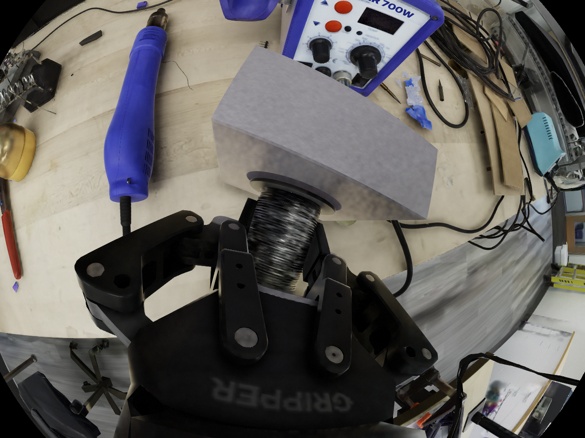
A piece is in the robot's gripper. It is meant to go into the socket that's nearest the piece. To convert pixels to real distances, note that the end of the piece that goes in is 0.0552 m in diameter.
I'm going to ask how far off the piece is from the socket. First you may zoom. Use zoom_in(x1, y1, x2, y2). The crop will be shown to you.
zoom_in(200, 110, 400, 310)
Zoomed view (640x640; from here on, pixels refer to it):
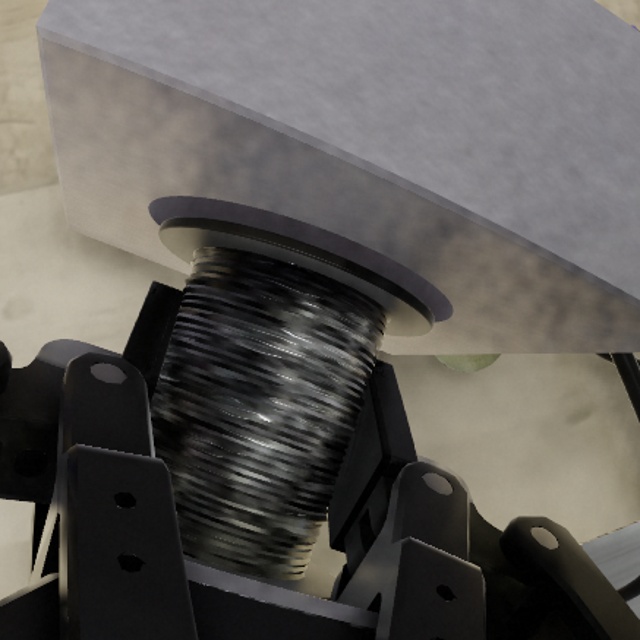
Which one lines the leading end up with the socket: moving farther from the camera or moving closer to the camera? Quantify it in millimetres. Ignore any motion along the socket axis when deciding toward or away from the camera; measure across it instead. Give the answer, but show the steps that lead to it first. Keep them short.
Leading end at (296, 276), socket at (298, 265)
Gap along the axis ≈ 0.9 mm
Pushed straight in, it lands at (298, 272)
Its miss has a component of 7.0 px farther from the camera
Scale that way ≈ 1.11 px/mm
Offset = 7.0 / 1.11 = 6.3 mm
=> 6.3 mm closer
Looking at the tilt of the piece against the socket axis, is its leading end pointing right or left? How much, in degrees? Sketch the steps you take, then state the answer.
Leading end at (296, 276)
50 mm back along its center line: (208, 525)
If it were straight, that would be at (209, 525)
The difference has a component of 0.2 px left
At about 5.34 px/mm, that's 0.2 / 5.34 = 0.0 mm
Its back end leans asin(0.0 / 50) = 0° that way
=> 0°
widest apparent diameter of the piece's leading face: 290 px
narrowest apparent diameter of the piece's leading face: 60 px
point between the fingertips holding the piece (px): (256, 362)
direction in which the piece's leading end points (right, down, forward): [0.33, -0.94, 0.11]
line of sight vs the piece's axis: 78°
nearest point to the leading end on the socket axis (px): (297, 269)
